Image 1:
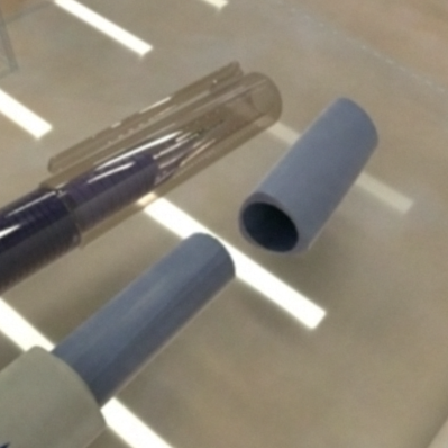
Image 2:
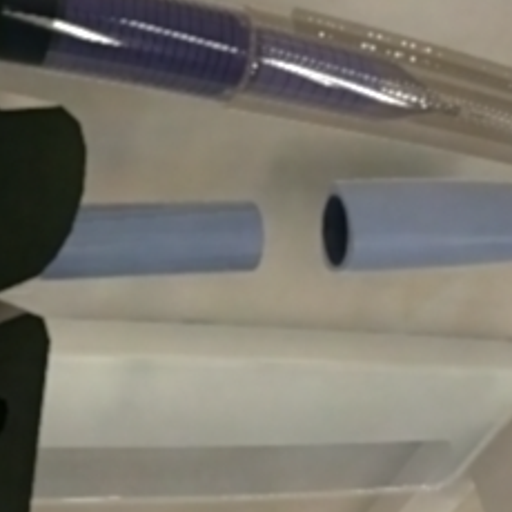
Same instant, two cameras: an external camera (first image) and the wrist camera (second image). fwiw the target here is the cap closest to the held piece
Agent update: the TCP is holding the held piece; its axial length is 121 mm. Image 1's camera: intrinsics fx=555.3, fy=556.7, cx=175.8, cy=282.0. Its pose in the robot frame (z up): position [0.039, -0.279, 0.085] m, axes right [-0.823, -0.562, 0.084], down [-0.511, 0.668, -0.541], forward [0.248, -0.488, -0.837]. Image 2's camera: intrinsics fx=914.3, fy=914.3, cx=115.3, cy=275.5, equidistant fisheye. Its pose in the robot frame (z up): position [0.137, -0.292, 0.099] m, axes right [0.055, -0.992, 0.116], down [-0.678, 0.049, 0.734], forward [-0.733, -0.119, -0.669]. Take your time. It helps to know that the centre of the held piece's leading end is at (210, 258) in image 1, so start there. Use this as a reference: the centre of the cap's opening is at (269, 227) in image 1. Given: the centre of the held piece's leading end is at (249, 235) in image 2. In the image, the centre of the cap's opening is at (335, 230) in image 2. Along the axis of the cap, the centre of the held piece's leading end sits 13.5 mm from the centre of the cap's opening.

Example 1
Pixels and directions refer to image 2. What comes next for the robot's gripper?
Swing the held piece's back end 7° away from the viewer, pivoting on its leading end. Move the held piece 5 mm away from the viewer. Then slide it straight in.
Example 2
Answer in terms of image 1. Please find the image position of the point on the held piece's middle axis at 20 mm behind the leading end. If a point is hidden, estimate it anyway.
(113, 346)
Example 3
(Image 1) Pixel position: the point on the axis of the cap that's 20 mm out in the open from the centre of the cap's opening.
(201, 314)
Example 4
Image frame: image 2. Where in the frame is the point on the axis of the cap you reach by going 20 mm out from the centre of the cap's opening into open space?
(191, 236)
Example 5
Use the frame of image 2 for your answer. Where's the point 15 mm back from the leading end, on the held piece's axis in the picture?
(136, 239)
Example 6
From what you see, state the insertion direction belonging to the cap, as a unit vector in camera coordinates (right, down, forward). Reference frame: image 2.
[0.99, -0.05, 0.12]
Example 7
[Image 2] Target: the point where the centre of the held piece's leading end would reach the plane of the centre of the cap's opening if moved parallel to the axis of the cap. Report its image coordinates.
(348, 231)
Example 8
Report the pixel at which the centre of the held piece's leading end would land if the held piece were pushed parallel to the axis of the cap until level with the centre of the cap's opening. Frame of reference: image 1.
(256, 202)
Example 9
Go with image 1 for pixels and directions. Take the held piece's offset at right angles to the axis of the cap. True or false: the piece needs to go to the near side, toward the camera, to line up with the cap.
False
